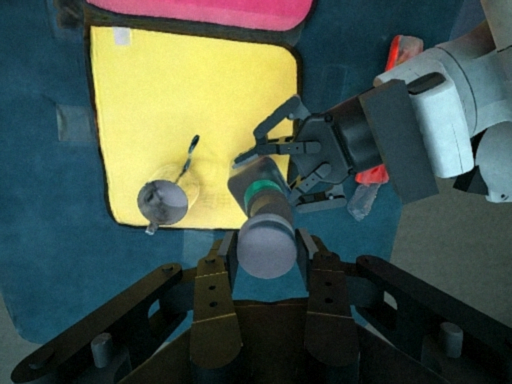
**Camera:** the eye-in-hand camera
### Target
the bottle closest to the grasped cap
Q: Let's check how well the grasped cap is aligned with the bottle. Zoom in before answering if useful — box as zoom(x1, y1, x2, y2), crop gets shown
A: zoom(190, 190, 300, 300)
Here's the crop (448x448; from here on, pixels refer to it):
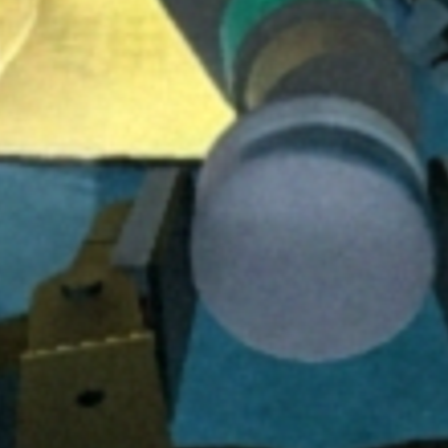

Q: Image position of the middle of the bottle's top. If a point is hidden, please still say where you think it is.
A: (339, 131)

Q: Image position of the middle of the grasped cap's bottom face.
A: (310, 195)

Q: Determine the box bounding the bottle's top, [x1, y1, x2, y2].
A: [255, 52, 422, 206]

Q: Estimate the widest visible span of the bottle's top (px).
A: 169 px

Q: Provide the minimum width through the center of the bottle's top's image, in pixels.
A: 151 px

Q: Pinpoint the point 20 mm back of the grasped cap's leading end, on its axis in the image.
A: (314, 262)

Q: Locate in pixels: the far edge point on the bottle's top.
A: (361, 202)

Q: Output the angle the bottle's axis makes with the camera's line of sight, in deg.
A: 27°

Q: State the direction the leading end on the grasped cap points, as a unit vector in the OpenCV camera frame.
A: [0.02, -0.33, 0.94]

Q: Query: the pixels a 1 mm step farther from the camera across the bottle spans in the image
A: 4.8

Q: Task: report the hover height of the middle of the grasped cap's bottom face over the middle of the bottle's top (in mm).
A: 14.3 mm

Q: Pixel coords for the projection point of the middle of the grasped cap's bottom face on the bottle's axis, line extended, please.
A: (352, 167)

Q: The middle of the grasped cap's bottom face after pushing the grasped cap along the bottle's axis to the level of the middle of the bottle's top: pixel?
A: (300, 157)

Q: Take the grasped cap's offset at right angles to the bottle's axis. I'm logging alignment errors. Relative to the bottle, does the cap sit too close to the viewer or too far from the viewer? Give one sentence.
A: It sits too far from the viewer.

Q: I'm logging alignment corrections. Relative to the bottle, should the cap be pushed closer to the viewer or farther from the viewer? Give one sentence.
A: It should be pushed closer to the viewer.

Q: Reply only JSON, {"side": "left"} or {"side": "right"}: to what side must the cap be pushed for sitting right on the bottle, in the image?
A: {"side": "right"}

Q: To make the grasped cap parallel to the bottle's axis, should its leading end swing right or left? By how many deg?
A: left, 6°

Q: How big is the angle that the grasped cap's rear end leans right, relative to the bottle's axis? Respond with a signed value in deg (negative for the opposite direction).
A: -6

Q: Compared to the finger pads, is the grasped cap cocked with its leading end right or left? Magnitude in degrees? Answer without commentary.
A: 0°

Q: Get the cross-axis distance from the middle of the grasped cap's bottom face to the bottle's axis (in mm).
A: 8.9 mm

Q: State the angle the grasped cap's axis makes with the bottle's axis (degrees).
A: 6°
